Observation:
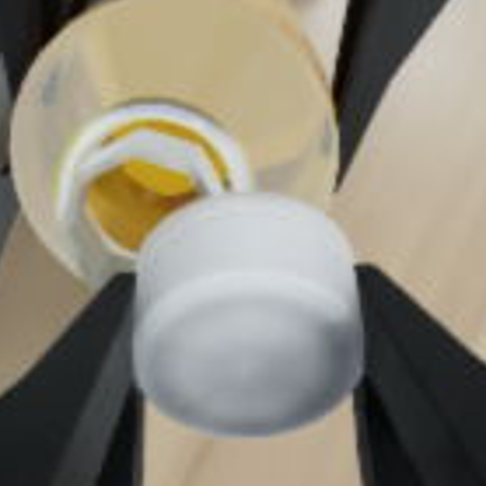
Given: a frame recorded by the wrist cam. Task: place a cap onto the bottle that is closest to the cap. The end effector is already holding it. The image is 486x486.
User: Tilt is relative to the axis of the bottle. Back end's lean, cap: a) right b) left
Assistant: a
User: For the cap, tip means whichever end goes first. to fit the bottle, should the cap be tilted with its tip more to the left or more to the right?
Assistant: right
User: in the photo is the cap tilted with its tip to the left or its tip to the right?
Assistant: left
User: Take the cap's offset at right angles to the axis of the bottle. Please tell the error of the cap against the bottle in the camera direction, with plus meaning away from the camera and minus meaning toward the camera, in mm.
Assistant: +2.0 mm
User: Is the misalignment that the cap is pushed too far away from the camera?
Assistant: Yes
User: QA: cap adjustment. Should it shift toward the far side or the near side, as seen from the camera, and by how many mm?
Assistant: Near side, 2.0 mm
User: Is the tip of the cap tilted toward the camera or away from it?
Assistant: toward
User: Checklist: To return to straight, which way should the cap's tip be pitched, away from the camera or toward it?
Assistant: The tip should be pitched 17° away from the camera.
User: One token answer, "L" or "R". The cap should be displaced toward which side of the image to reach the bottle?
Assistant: L
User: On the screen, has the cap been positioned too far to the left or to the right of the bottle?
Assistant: It has been positioned too far to the right.
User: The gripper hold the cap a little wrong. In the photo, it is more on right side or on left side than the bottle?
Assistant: Right side
